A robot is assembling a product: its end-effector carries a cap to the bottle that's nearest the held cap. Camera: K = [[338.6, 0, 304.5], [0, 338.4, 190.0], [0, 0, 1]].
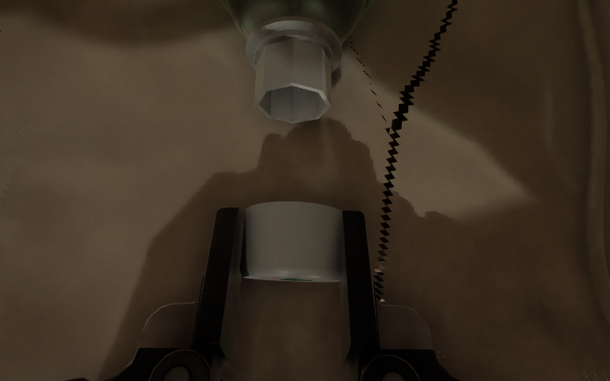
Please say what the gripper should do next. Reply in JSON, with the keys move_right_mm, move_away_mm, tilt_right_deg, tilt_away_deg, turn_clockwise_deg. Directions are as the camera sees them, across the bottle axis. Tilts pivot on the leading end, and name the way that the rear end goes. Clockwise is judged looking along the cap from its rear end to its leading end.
{"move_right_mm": -1.9, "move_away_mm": -3.9, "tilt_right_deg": 1, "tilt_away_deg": 1, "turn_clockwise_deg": 0}
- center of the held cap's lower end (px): (295, 214)
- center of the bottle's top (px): (292, 105)
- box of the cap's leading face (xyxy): [245, 201, 345, 224]
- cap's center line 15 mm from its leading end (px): (292, 265)
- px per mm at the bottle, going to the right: 3.1
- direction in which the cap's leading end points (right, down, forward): [0.04, -0.95, 0.30]
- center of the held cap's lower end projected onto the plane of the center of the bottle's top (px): (298, 111)
